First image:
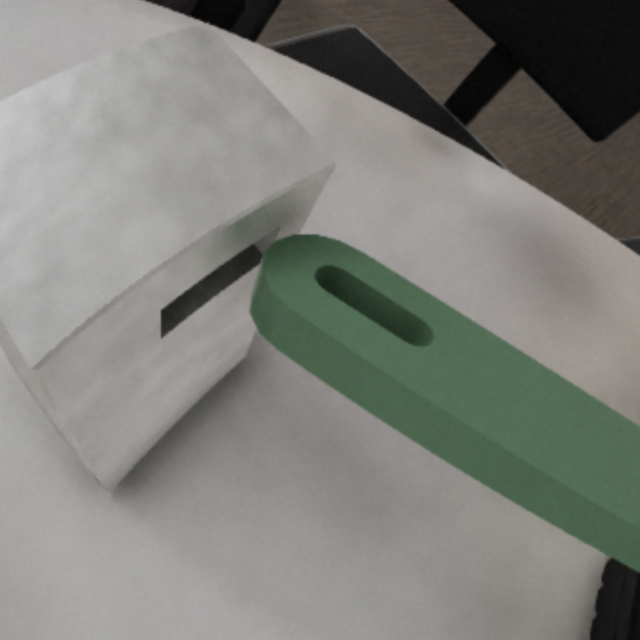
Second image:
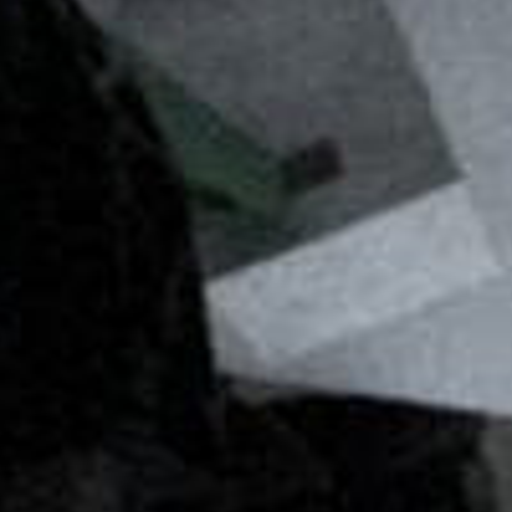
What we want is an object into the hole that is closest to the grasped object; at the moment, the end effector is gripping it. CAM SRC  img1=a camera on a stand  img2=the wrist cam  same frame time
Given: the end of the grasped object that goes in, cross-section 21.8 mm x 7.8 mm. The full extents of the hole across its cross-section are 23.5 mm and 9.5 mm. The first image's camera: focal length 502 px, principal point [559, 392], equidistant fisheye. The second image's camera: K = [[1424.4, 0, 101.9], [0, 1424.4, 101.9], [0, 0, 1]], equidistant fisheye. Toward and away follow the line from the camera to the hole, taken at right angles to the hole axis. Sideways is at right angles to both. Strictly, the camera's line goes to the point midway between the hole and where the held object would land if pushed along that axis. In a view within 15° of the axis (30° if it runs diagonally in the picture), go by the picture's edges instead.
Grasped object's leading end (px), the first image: [268, 261]
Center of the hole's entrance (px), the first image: [219, 280]
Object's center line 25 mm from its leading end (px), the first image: [404, 349]
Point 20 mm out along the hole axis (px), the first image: [305, 375]
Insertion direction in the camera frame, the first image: [-0.65, -0.70, -0.30]
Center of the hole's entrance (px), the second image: [280, 179]
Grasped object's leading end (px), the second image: [247, 200]
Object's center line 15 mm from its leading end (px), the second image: [211, 179]
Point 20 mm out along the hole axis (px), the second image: [244, 125]
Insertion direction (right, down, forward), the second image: [0.41, 0.51, 0.75]
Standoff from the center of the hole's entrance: 3.5 mm
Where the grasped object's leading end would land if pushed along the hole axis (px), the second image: [253, 209]
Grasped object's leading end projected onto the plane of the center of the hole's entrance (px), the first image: [254, 245]
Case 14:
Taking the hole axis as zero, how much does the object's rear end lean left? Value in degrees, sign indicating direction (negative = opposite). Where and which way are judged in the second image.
11
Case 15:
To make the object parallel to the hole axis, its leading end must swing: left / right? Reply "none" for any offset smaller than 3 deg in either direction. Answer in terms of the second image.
Left
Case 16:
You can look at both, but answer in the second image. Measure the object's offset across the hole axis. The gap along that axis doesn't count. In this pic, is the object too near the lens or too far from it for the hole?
Too near
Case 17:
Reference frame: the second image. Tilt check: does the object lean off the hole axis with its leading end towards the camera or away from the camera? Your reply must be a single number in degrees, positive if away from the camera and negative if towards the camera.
9
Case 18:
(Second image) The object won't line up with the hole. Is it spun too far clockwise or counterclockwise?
It's spun 17° too far clockwise.
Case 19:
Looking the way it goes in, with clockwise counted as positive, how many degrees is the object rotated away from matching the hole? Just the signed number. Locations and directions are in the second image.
+17
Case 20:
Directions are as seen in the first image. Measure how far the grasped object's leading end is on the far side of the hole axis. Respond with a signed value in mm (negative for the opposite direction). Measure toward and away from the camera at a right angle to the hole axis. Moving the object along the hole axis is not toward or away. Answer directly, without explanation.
-0.1
